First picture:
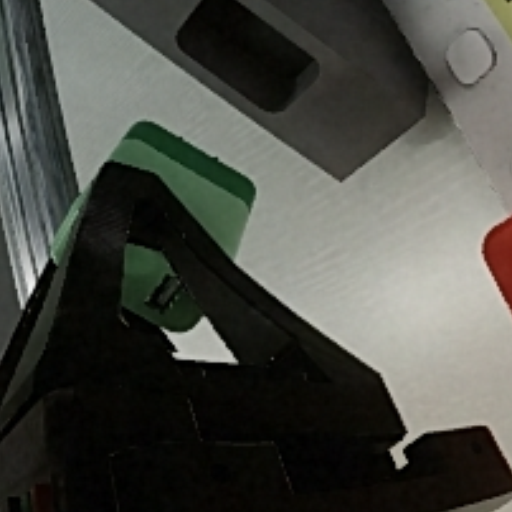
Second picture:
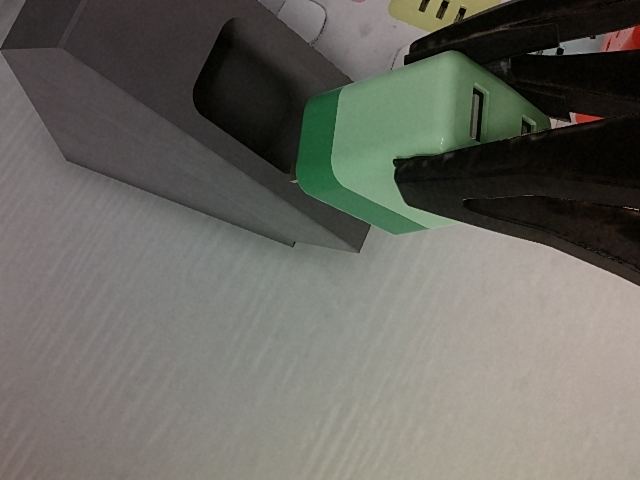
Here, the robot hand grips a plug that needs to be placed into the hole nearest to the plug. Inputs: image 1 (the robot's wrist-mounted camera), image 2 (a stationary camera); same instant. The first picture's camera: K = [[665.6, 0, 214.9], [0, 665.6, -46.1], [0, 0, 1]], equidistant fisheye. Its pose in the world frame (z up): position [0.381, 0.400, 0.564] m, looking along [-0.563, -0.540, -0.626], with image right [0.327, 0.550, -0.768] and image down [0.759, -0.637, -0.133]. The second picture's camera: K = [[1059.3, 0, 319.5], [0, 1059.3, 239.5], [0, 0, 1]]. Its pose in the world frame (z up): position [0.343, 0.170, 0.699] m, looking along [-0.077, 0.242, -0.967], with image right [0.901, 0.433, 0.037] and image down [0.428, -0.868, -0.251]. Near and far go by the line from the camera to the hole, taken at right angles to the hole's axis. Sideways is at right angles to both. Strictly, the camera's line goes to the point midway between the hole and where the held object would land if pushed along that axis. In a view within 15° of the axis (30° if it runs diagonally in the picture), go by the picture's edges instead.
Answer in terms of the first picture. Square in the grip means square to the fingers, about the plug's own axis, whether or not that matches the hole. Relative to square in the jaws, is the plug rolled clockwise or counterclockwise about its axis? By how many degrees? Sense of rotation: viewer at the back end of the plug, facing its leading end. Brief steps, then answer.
Across its leading end, its midline runs from [176, 141] to [215, 164]
Square in the fingers, that would run from [176, 140] to [214, 164]
So it's rolled about 2° counterclockwise
Answer: Counterclockwise, 2 deg
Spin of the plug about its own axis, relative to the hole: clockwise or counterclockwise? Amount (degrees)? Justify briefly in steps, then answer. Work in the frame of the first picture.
Across its leading end, its midline runs from [176, 141] to [215, 164]
Matched to the hole, that would run from [177, 139] to [213, 166]
So it's rolled about 8° counterclockwise
Answer: Counterclockwise, 8 deg
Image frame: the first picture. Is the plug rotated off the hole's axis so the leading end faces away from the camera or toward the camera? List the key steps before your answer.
Leading end at [195, 152]
50 mm back along its center line: [146, 247]
If it were straight, that would be at [129, 274]
The difference has a component of 26.4 px toward the camera
At about 1.98 px/mm, that's 26.4 / 1.98 = 13.3 mm
Its back end leans asin(13.3 / 50) = 15° that way, so its leading end points away from the camera
Answer: Away
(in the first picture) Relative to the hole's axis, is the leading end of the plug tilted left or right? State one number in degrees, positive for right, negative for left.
0
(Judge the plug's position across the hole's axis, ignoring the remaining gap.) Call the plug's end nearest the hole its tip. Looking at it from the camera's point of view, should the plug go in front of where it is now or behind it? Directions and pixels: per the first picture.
front
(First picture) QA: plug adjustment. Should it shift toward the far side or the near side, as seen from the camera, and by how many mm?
Near side, 21.9 mm
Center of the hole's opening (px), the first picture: [246, 55]
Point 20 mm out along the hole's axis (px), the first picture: [227, 92]
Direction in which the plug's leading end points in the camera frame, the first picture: [0.22, -0.21, 0.95]
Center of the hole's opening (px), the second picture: [265, 97]
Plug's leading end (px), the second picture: [309, 180]
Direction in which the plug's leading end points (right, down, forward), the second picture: [-0.70, 0.14, 0.70]
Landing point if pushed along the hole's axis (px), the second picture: [245, 172]
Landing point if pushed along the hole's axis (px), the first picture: [223, 99]
